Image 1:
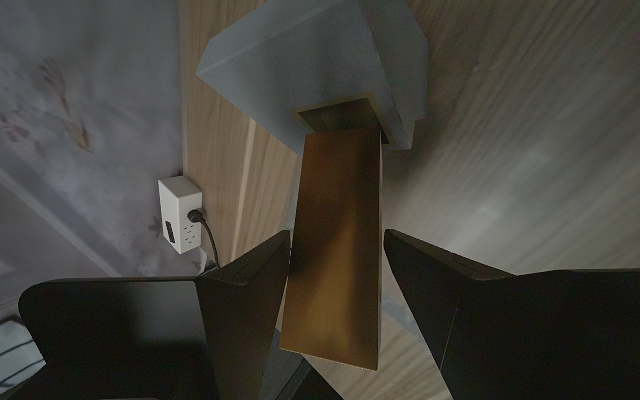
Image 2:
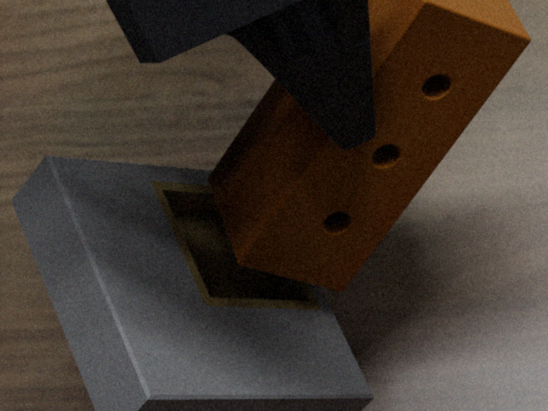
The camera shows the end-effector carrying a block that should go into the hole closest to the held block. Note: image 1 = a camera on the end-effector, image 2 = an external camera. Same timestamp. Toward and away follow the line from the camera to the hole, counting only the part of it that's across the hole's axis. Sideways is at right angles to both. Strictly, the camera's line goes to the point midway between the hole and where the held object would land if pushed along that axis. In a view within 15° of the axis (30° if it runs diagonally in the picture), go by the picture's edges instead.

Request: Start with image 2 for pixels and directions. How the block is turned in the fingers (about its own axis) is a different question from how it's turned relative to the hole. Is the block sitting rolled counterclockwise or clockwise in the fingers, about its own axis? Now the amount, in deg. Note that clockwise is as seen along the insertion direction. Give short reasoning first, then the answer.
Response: Across its leading end, its midline runs from (221, 221) to (325, 250)
Square in the fingers, that would run from (219, 208) to (328, 263)
So it's rolled about 19° counterclockwise
=> 19° counterclockwise
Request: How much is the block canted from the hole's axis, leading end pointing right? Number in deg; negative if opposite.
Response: 6
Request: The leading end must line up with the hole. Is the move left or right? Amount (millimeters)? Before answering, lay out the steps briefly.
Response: Leading end at (274, 235), hole at (235, 245)
Gap along the axis ≈ 7.7 mm
Pushed straight in, it lands at (260, 250)
Its miss has a component of 21.8 px right
Scale that way ≈ 3.21 px/mm
Offset = 21.8 / 3.21 = 6.8 mm
=> 6.8 mm left
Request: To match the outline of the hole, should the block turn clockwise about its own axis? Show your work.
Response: Across its leading end, its midline runs from (221, 221) to (325, 250)
Matched to the hole, that would run from (226, 232) to (319, 239)
So it's rolled about 14° clockwise
=> No
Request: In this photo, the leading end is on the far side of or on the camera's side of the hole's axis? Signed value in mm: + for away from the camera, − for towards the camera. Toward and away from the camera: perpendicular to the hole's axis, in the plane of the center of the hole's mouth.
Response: 6.8
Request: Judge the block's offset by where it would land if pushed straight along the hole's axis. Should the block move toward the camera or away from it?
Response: toward
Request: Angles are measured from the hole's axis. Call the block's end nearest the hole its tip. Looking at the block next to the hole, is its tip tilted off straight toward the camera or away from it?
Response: Its tip is tilted off toward the camera.
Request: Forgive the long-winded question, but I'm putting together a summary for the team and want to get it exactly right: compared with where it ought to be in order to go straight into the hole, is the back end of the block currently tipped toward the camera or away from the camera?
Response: Away
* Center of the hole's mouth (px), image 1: (345, 128)
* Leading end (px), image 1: (347, 148)
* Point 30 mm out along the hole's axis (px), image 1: (334, 176)
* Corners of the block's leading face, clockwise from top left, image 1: (305, 133), (380, 125), (382, 161), (324, 165)
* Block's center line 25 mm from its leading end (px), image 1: (345, 187)
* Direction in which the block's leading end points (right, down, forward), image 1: [0.09, -0.96, 0.28]
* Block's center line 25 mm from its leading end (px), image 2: (315, 177)
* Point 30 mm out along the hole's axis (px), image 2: (289, 185)
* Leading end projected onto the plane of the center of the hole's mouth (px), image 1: (349, 137)
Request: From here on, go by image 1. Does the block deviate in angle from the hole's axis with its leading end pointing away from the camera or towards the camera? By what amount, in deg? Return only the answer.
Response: 3° away
